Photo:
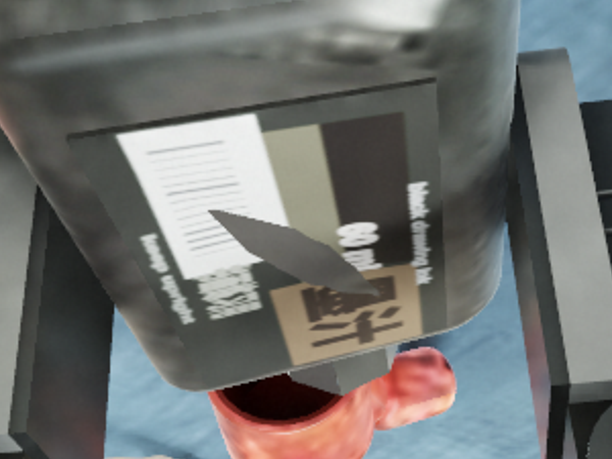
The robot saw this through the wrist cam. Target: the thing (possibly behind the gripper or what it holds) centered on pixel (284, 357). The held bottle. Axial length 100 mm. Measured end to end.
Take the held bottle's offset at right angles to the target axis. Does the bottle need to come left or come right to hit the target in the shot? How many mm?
Left, 9 mm

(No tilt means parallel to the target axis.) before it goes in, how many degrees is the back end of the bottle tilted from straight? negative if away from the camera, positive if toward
+9.9°

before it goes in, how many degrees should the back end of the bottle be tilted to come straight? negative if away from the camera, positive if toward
-9.9°

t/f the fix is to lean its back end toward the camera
false

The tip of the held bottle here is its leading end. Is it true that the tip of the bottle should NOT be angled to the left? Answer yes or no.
no

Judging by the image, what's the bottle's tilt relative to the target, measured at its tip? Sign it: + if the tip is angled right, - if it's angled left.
1.8°
